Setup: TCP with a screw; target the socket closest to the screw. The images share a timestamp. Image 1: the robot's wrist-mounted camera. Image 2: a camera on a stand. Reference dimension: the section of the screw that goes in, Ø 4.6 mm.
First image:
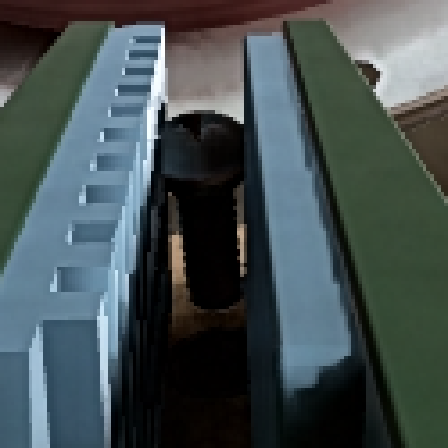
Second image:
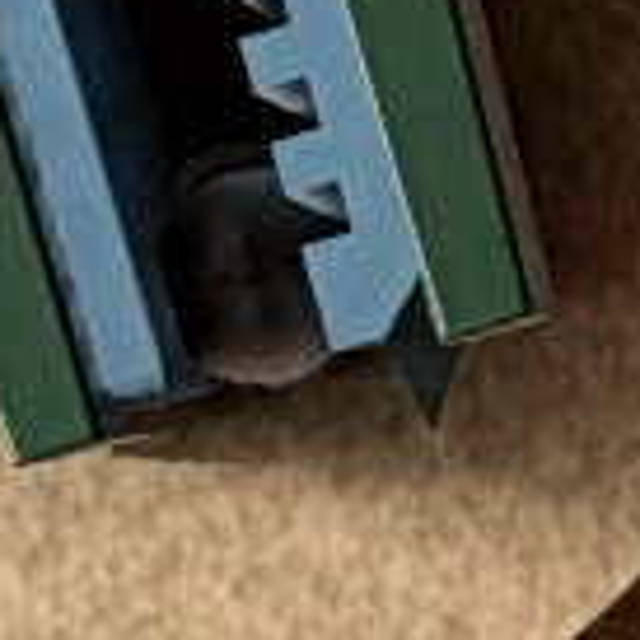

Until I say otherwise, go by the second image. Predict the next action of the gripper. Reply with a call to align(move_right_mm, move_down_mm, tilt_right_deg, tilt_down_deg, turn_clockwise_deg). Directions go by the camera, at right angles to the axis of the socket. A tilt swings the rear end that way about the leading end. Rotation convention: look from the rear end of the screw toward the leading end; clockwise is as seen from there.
align(-1.3, -4.6, 3, 4, 0)
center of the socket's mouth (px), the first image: (221, 360)
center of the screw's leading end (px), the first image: (216, 297)
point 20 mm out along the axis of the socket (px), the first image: (187, 128)
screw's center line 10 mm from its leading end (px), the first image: (204, 193)
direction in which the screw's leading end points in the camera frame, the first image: [0.09, 0.90, 0.44]
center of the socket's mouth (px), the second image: (245, 230)
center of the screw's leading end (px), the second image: (278, 332)
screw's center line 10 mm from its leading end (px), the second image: (263, 293)
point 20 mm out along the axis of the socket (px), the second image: (240, 173)
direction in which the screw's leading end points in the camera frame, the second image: [0.18, 0.17, 0.97]
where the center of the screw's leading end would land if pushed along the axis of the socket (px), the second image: (278, 338)
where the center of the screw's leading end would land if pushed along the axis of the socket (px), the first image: (220, 325)
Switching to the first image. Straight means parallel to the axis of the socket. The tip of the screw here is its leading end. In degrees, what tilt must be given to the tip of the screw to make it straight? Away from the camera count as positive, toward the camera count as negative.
-5°
